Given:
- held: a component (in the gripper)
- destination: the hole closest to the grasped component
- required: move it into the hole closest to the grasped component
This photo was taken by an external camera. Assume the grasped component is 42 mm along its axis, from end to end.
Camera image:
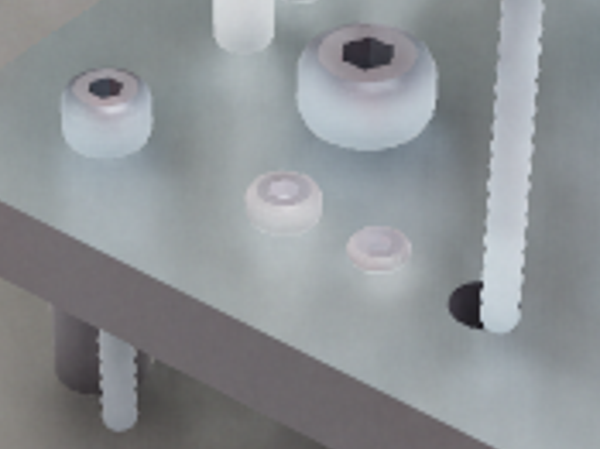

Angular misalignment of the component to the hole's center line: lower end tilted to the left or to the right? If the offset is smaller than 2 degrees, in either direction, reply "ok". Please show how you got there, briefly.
Lower end at x=499, y=322
30 mm back along its center line: x=521, y=13
If it were straight, that would be at x=519, y=17
The difference has a component of 2.4 px to the right
At about 13.34 px/mm, that's 2.4 / 13.34 = 0.2 mm
Its upper end leans asin(0.2 / 30) = 0° that way
Answer: ok

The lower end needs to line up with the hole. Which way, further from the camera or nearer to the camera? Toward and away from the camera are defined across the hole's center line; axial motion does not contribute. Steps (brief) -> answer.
Lower end at x=499, y=322, hole at x=484, y=305
Gap along the axis ≈ 1.6 mm
Pushed straight in, it lands at x=498, y=337
Its miss has a component of 31.2 px nearer to the camera
Scale that way ≈ 7.92 px/mm
Offset = 31.2 / 7.92 = 3.9 mm
Answer: Further

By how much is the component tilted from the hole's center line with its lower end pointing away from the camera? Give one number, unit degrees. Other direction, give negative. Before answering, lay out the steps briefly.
If it were straight, the component would be seen about 49° from end-on
It's seen about 51° from end-on
Its upper end leans 51 - 49 = 2° further from the camera, so its lower end points nearer to the camera
Answer: -2

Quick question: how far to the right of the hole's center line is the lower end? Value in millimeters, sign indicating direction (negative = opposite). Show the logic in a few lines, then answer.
Lower end at x=499, y=322, hole at x=484, y=305
Gap along the axis ≈ 1.6 mm
Pushed straight in, it lands at x=498, y=337
Its miss has a component of 15.3 px to the right
Scale that way ≈ 12.14 px/mm
Offset = 15.3 / 12.14 = 1.3 mm
Answer: 1.3

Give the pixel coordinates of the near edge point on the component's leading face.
x=498, y=335

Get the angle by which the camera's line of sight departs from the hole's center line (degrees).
50
